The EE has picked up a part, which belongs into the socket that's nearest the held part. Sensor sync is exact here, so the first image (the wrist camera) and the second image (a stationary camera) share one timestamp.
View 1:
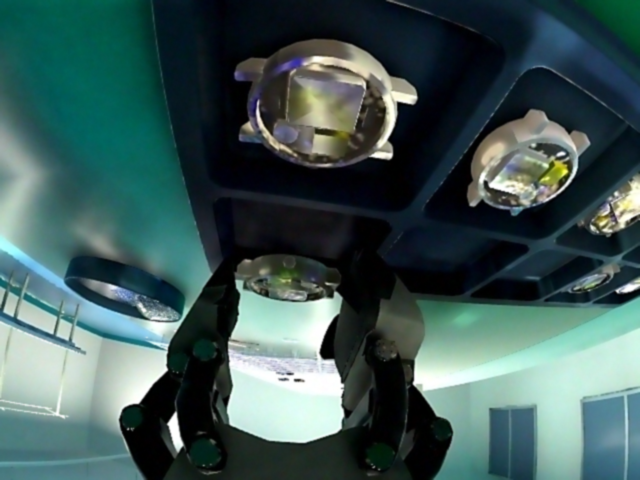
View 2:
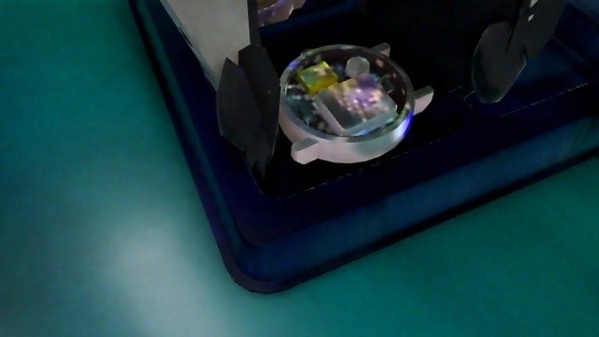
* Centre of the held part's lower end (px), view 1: [289, 269]
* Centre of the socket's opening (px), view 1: [295, 251]
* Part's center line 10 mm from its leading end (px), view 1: [287, 290]
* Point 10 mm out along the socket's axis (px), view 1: [293, 274]
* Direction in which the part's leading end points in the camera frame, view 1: [0.06, -0.89, 0.45]
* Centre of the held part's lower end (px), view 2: [342, 113]
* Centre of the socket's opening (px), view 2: [323, 87]
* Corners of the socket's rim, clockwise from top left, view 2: [195, 54], [363, 6], [471, 126], [265, 205]
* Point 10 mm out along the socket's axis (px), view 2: [323, 62]
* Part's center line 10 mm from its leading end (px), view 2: [345, 88]
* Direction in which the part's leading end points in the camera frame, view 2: [0.01, 0.57, 0.82]
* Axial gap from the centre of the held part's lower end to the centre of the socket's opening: 2.3 mm
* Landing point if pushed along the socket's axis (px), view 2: [342, 119]
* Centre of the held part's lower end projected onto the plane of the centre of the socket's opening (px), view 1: [290, 264]
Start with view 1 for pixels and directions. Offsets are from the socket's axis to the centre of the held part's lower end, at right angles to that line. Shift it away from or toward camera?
Toward
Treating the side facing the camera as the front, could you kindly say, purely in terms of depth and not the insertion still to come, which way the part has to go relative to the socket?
Toward the front
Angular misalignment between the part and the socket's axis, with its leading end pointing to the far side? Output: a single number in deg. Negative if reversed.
-1.9
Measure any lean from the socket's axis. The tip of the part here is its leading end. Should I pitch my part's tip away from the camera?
Yes.
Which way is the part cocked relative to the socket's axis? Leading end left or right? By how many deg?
Right, 0.1°
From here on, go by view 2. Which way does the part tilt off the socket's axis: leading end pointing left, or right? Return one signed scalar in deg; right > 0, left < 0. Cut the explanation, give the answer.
-0.9
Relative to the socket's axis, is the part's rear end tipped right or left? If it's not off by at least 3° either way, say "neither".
neither
